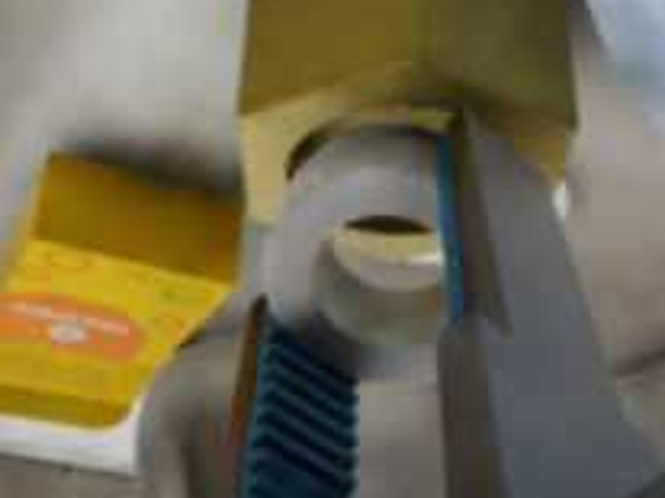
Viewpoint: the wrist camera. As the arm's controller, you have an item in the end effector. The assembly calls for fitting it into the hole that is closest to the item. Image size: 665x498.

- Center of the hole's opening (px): (402, 177)
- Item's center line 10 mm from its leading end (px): (391, 263)
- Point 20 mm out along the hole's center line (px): (402, 288)
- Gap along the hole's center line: 9.7 mm

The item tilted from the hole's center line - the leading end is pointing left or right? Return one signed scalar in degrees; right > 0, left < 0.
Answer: 5

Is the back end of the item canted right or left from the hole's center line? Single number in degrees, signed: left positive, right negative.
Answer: 5
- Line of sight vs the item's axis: 30°

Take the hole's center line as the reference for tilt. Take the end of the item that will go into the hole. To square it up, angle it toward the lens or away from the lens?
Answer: Toward the lens

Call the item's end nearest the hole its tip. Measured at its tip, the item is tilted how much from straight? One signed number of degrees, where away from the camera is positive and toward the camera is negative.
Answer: +31°
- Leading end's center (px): (398, 230)
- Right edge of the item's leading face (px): (516, 236)
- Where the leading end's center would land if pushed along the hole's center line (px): (398, 177)
